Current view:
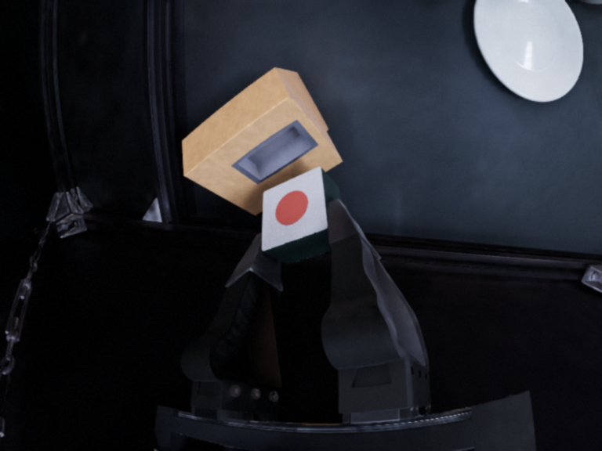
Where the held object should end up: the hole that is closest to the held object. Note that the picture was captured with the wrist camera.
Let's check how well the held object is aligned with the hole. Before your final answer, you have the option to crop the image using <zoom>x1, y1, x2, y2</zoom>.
<zoom>200, 90, 410, 300</zoom>
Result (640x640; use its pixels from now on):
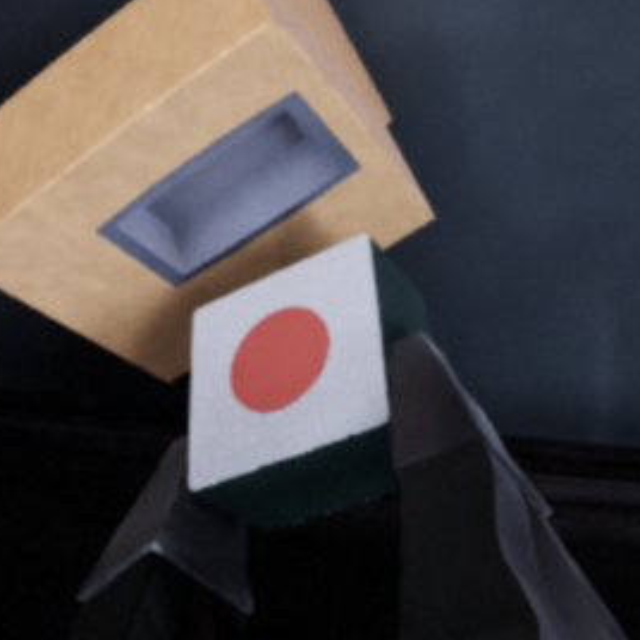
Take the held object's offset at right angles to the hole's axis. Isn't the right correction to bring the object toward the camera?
Yes
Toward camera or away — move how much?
12 mm toward the camera.
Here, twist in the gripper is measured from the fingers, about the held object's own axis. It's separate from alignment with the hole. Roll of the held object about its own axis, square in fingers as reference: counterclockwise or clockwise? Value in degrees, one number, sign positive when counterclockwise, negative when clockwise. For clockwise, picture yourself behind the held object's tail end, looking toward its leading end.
0
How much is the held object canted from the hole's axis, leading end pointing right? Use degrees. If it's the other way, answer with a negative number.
14
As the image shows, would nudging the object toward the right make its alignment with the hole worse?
Yes
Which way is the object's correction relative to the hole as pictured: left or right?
Left
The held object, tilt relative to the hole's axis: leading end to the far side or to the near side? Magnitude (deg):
far side, 4 degrees
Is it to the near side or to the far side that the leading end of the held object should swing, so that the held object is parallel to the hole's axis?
near side
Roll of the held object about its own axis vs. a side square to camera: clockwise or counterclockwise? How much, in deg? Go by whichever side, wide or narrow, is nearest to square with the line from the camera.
counterclockwise, 30 degrees
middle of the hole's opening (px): (230, 196)
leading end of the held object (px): (308, 301)
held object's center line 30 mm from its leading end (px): (317, 451)
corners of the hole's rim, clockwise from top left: (112, 224), (283, 105), (344, 173), (186, 276)
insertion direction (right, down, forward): [-0.29, -0.82, 0.48]
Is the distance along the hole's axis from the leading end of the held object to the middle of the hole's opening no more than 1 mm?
no
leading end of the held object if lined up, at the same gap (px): (258, 275)
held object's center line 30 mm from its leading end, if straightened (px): (363, 445)
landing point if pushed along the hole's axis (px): (278, 225)
